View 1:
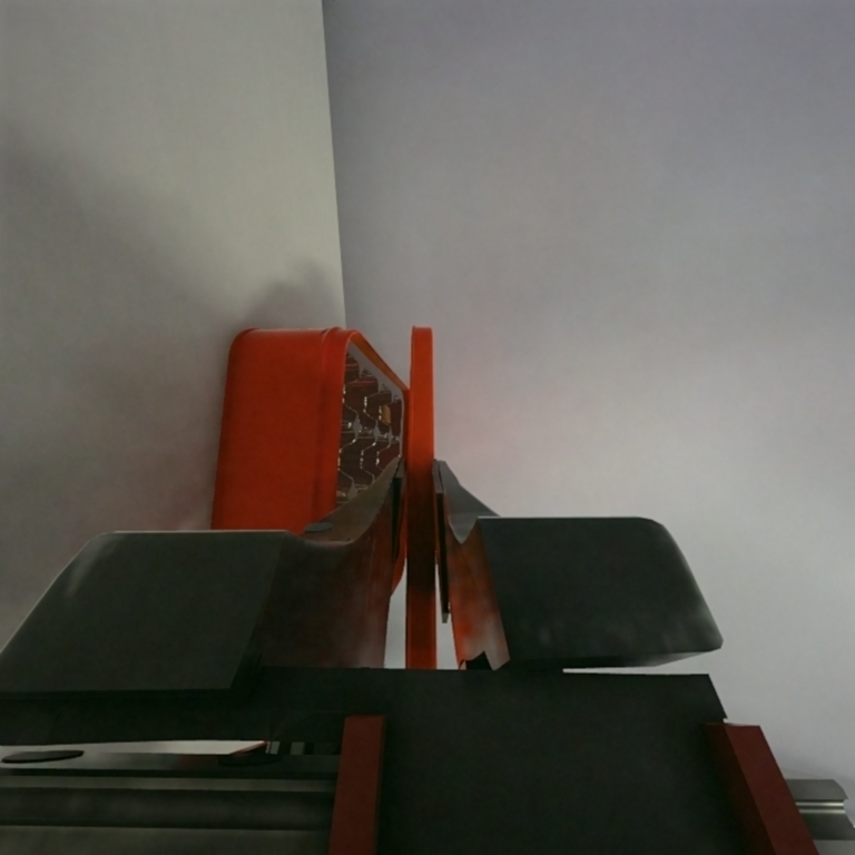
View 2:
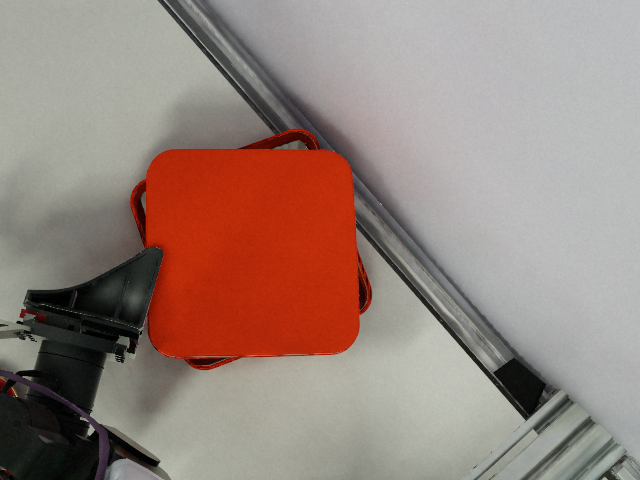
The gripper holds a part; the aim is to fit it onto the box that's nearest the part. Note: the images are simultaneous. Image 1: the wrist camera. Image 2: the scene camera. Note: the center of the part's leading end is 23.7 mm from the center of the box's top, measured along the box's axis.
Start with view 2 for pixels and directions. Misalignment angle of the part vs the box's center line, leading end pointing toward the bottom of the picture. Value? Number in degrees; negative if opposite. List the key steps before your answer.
Leading end at x=252, y=252
10 mm back along its center line: x=253, y=250
If it were straight, that would be at x=252, y=251
The difference has a component of 1.0 px toward the top of the picture
At about 1.12 px/mm, that's 1.0 / 1.12 = 0.9 mm
Its rear end leans asin(0.9 / 10) = 5° that way, so its leading end points toward the bottom of the picture
So: 5
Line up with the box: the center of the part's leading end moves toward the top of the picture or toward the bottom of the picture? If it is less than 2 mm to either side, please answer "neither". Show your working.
Leading end at x=252, y=252, box at x=251, y=246
Gap along the axis ≈ 23.7 mm
Pushed straight on, it lands at x=252, y=254
Its miss has a component of 8.2 px toward the bottom of the picture
Scale that way ≈ 1.08 px/mm
Offset = 8.2 / 1.08 = 7.6 mm
So: Up
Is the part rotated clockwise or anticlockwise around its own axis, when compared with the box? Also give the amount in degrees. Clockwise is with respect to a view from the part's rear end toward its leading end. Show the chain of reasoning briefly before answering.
Across its leading end, its midline runs from x=145, y=253 to x=356, y=251
Matched to the box, that would run from x=151, y=286 to x=349, y=219
So it's rolled about 18° clockwise
So: 18 degrees clockwise
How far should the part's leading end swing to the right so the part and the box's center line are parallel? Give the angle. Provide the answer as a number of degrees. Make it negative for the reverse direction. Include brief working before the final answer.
Leading end at x=252, y=252
10 mm back along its center line: x=253, y=250
If it were straight, that would be at x=252, y=251
The difference has a component of 1.1 px to the right
At about 1.13 px/mm, that's 1.1 / 1.13 = 1.0 mm
Its rear end leans asin(1.0 / 10) = 6° that way, so its leading end points to the left
So: 6
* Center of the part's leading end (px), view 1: x=417, y=502
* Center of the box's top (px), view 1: x=386, y=489
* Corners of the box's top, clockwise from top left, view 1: x=346, y=313, x=414, y=392, x=405, y=573, x=317, y=731
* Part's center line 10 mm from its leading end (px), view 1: x=431, y=502
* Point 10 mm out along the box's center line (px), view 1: x=399, y=490
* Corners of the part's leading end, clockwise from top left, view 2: x=144, y=150, x=351, y=151, x=361, y=354, x=147, y=360
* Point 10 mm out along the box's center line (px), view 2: x=251, y=245
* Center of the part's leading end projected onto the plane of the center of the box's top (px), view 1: x=385, y=500
